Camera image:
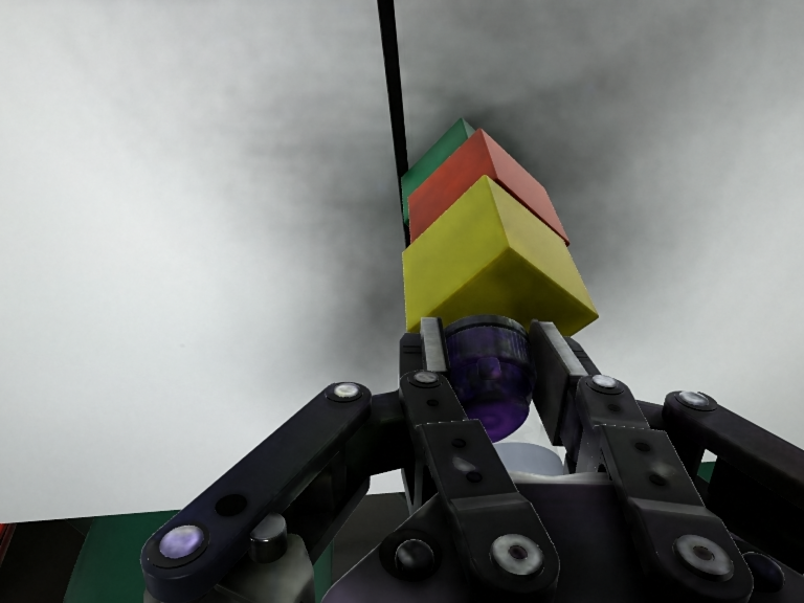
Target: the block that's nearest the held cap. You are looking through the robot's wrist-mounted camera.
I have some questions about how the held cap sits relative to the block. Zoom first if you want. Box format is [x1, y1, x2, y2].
[240, 20, 730, 510]
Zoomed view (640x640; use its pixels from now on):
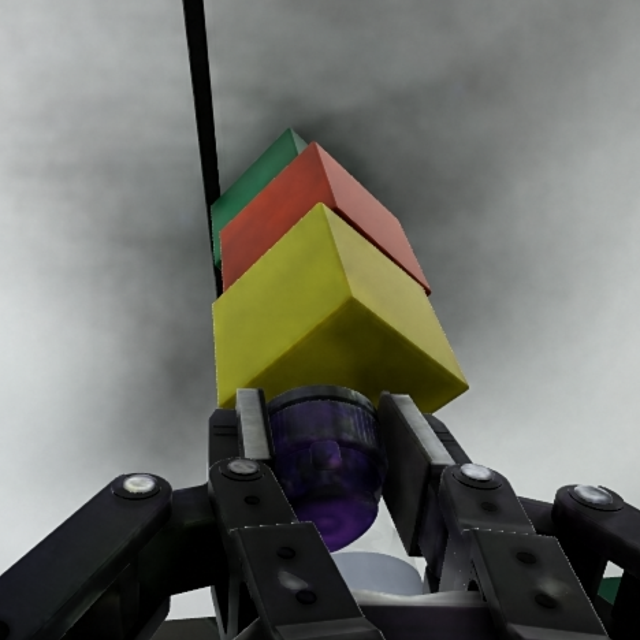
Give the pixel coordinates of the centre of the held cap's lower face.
[315, 427]
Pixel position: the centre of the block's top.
[343, 399]
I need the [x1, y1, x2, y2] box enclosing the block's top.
[216, 295, 472, 479]
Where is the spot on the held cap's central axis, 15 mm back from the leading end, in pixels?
[321, 475]
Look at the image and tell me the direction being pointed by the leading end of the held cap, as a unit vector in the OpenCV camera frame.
[0.01, -0.69, 0.73]
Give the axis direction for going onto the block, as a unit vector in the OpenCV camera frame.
[-0.04, -0.67, 0.74]
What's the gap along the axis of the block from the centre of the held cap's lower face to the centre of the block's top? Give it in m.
0.0146 m
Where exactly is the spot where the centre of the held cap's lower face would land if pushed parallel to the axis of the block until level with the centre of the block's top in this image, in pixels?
[307, 388]
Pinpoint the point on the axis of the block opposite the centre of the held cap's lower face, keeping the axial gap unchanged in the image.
[354, 439]
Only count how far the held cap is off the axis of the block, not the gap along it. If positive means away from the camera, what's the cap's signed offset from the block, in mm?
-7.3 mm
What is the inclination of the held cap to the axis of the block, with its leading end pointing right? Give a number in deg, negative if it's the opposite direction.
+3
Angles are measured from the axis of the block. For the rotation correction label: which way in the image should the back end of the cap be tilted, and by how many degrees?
Right, 3°
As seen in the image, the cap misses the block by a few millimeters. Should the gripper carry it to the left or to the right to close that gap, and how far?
To the right, 8.8 mm
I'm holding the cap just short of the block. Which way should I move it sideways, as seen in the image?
Right.
